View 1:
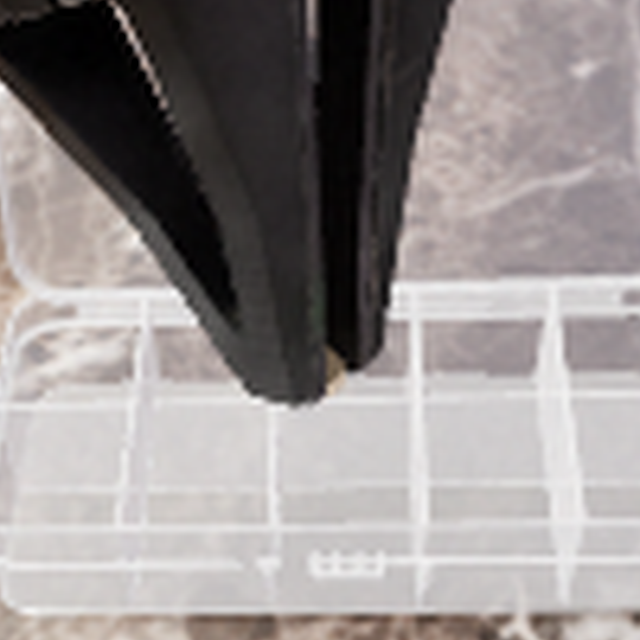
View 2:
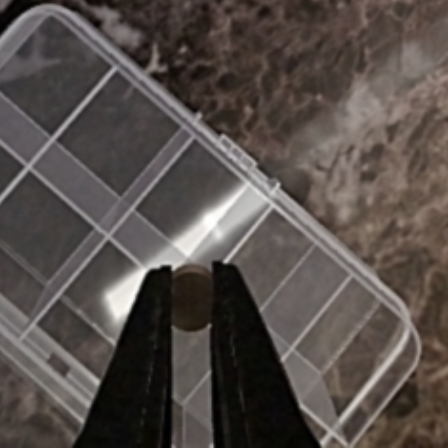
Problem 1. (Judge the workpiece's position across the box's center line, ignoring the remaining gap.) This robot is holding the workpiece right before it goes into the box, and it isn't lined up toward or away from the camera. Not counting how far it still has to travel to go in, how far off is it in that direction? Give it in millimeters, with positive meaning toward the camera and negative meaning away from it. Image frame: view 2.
-9.8 mm

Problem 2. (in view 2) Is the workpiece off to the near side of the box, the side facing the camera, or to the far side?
far
